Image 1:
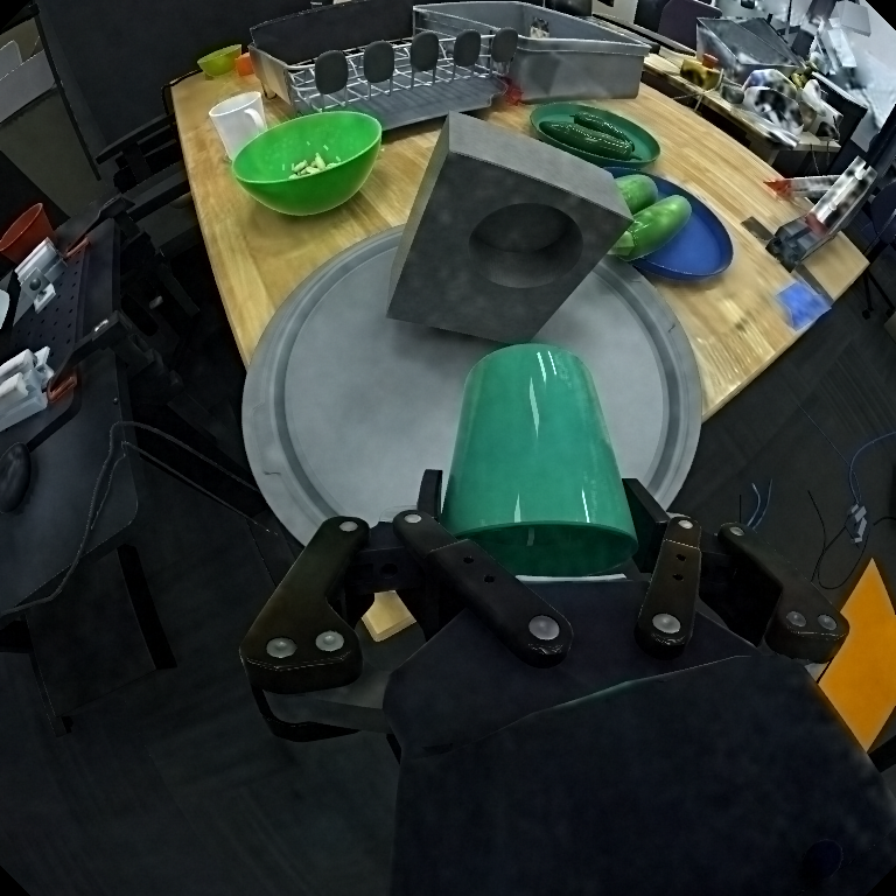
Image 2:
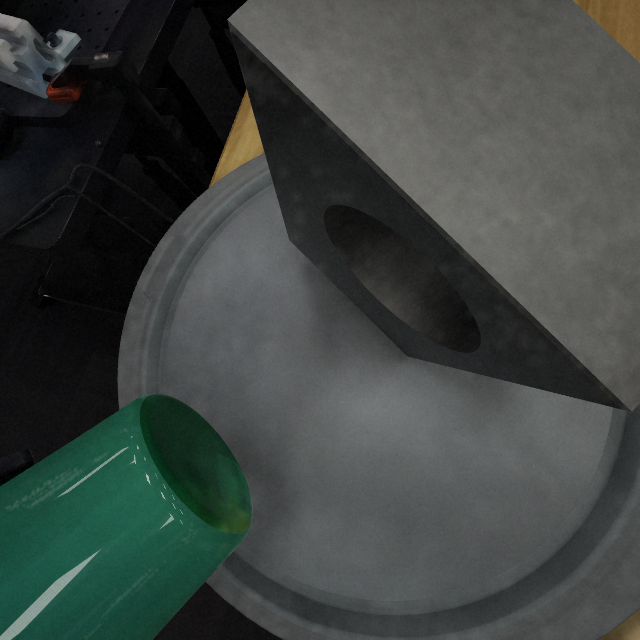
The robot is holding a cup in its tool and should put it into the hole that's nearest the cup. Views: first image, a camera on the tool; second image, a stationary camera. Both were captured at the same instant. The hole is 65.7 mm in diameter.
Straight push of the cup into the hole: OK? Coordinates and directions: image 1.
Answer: Not yet. Tilt the cup's rear end 8° away from the viewer, pivoting on its leading end. Shift the cup 7.2 mm to the right and 2.9 mm toward the viewer. Then guide it straight in.
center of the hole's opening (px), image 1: x=526, y=249
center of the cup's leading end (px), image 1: x=529, y=382
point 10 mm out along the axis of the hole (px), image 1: x=528, y=260
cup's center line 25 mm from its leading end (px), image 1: x=532, y=428
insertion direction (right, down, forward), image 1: [0.00, -0.93, 0.37]
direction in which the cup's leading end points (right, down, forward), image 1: [0.07, -0.87, 0.49]
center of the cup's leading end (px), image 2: x=205, y=454
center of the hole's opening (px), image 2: x=392, y=283
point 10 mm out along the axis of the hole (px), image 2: x=372, y=304
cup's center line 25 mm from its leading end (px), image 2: x=144, y=505
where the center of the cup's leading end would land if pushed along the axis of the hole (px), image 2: x=379, y=278
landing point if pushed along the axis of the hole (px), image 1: x=514, y=254

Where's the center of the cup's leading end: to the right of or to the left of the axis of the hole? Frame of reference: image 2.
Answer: left

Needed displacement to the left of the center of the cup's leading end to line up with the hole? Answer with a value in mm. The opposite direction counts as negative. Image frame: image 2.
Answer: -4.7
